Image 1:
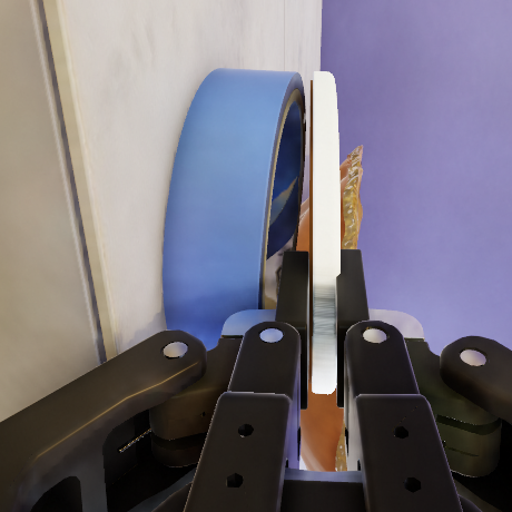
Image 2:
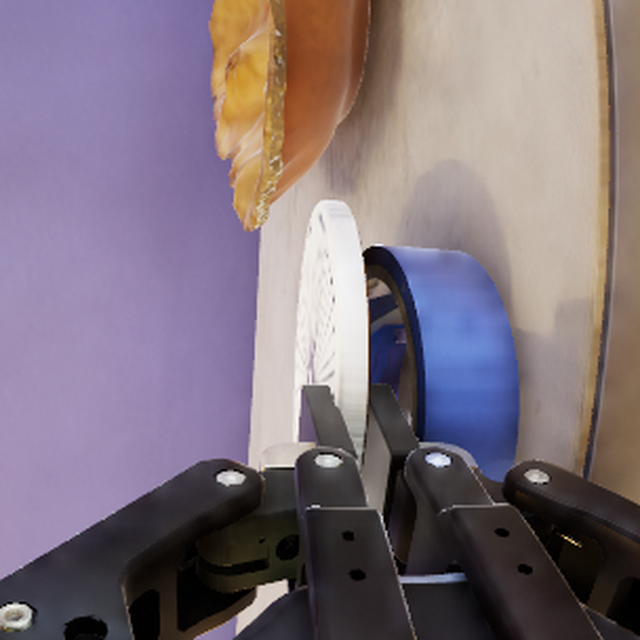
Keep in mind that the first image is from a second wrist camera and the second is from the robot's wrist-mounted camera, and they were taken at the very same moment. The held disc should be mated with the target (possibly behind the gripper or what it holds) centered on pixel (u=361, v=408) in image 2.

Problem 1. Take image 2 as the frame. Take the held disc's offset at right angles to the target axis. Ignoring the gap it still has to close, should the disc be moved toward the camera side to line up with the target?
Yes
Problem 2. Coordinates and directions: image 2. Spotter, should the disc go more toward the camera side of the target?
Yes
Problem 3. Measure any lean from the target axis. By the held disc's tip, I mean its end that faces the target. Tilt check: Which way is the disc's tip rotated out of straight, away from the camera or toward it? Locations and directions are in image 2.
The tip is rotated 7° toward the camera.
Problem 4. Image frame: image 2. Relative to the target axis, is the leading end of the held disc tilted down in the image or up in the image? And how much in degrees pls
0°
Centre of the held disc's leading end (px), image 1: (309, 223)
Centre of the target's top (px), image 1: (288, 212)
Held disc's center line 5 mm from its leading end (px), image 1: (324, 223)
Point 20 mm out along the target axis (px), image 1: (349, 218)
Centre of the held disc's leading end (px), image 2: (337, 379)
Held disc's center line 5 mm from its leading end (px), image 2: (320, 379)
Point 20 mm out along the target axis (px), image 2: (294, 406)
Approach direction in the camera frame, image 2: [1.00, 0.03, 0.06]
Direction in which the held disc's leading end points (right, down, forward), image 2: [1.00, 0.03, -0.06]
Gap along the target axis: 6.6 mm
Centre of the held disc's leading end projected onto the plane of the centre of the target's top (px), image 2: (358, 380)
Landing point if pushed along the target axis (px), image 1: (290, 221)
